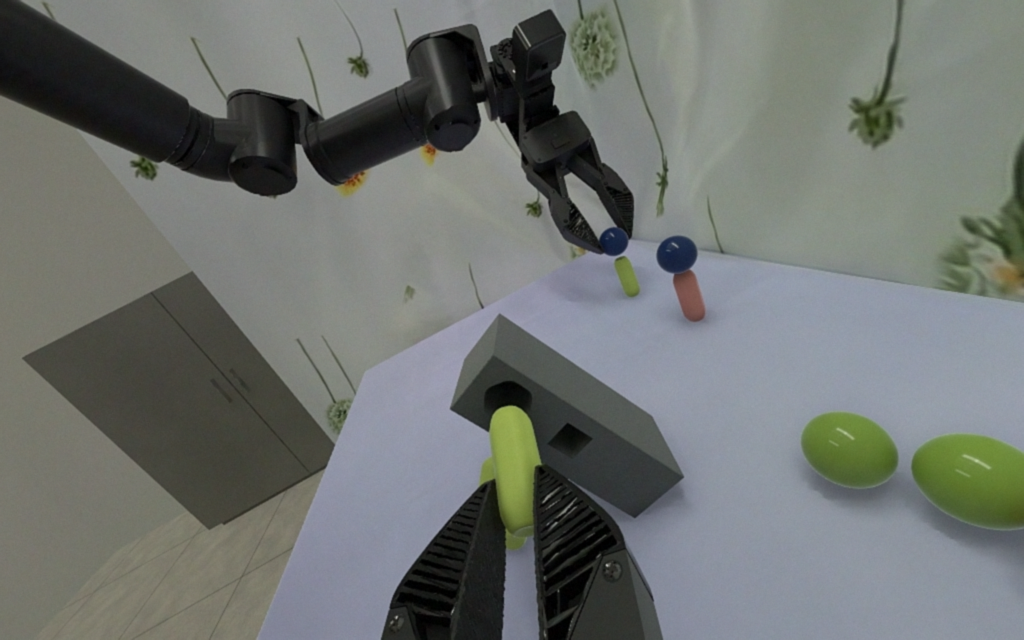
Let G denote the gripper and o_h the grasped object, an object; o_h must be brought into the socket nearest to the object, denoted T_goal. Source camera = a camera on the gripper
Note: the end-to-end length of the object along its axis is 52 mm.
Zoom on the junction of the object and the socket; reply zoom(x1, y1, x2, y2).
zoom(420, 320, 650, 550)
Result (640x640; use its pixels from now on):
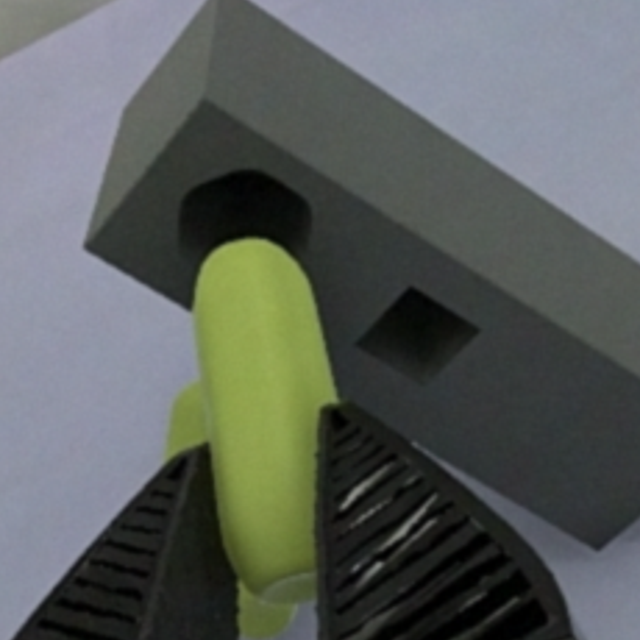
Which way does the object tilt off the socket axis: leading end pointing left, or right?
left
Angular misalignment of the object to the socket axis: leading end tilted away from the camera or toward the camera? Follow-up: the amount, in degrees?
toward, 20 degrees
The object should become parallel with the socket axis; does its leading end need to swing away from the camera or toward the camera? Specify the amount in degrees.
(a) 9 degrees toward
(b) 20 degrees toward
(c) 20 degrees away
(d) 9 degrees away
c
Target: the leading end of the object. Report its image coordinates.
[243, 259]
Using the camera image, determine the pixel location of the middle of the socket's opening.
[243, 230]
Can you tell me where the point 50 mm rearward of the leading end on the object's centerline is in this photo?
[299, 570]
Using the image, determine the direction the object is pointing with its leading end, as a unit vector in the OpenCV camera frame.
[-0.16, -0.67, 0.72]
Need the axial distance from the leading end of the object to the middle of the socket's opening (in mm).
9 mm
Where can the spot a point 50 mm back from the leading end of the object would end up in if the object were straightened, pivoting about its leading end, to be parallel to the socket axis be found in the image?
[230, 499]
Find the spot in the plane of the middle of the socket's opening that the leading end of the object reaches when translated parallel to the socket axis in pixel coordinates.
[244, 230]
